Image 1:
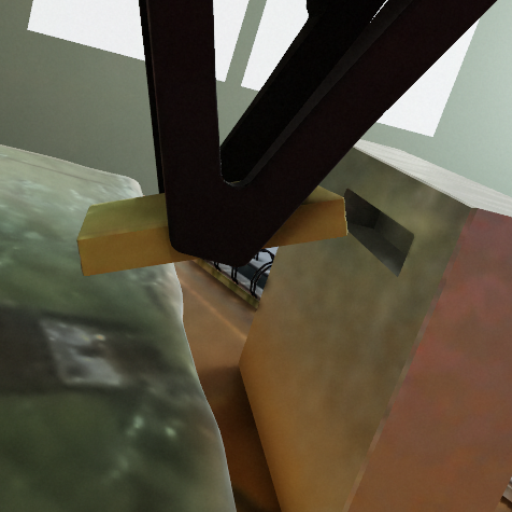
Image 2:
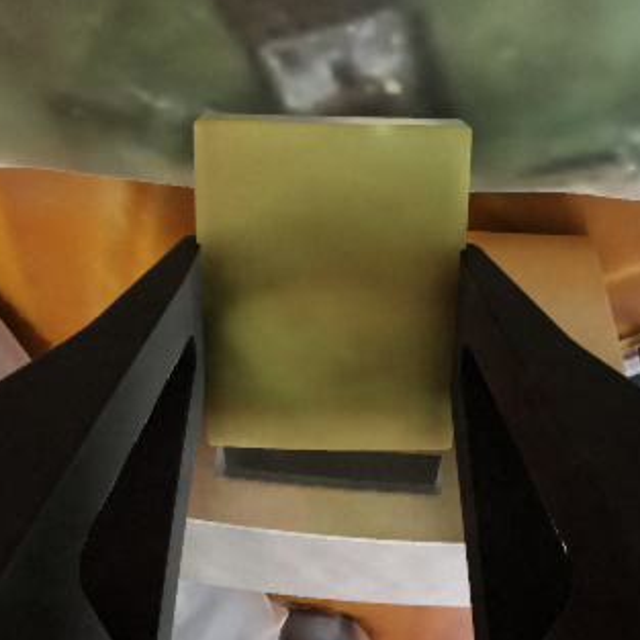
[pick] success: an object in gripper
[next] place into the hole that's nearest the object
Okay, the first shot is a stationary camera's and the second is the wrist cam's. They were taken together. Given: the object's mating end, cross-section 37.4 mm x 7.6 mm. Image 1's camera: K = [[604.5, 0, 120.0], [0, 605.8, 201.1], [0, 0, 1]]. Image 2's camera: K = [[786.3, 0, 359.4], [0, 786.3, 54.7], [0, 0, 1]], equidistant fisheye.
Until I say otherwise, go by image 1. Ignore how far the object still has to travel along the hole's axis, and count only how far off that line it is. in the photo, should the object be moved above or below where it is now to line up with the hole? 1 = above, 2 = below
2

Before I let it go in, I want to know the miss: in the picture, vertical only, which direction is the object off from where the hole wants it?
Up

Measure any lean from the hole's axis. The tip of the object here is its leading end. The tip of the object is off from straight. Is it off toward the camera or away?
toward

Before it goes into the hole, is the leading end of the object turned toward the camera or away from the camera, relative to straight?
toward

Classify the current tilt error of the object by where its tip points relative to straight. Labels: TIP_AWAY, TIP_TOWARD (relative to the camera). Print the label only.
TIP_TOWARD

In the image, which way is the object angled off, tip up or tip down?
Tip up

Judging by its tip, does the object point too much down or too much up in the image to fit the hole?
up

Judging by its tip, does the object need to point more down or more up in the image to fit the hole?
down
